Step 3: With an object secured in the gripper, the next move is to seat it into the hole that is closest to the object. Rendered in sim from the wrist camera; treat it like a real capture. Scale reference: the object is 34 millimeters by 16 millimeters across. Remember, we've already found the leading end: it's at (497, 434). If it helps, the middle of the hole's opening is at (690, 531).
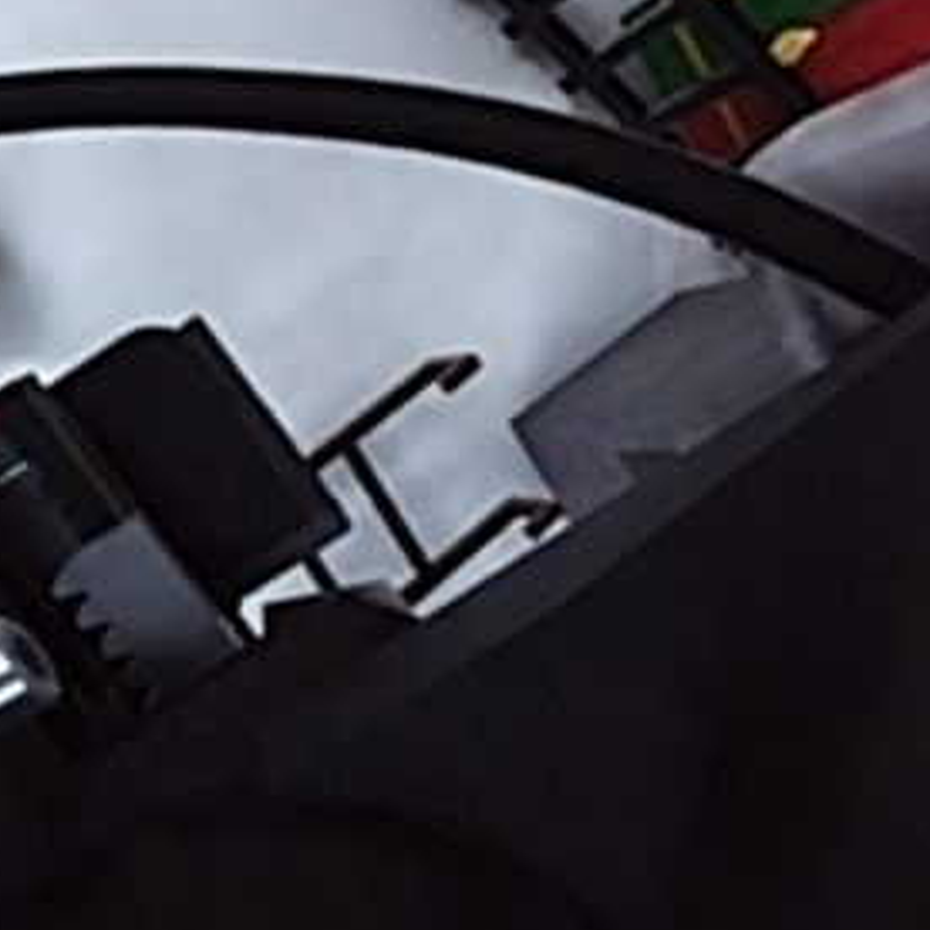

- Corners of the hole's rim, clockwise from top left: (615, 450), (675, 449), (769, 615), (704, 602)
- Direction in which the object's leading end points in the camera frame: [0.75, -0.61, 0.26]
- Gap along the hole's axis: 20 mm
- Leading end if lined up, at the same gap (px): (613, 594)
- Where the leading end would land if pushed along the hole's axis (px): (578, 372)
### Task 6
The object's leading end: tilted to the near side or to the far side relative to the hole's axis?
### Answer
Far side
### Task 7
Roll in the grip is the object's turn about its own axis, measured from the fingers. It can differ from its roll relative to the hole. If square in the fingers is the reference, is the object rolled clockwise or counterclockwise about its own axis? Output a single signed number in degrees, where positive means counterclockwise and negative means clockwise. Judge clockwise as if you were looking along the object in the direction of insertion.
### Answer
-5
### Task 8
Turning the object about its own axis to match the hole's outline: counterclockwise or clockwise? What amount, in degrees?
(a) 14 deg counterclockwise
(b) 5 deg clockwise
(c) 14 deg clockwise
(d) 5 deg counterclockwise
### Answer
d
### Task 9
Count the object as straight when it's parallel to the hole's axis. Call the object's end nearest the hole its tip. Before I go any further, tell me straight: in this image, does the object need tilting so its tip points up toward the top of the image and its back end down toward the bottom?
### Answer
No
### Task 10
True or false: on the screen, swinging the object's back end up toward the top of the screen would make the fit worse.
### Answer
False
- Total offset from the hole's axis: 36 mm
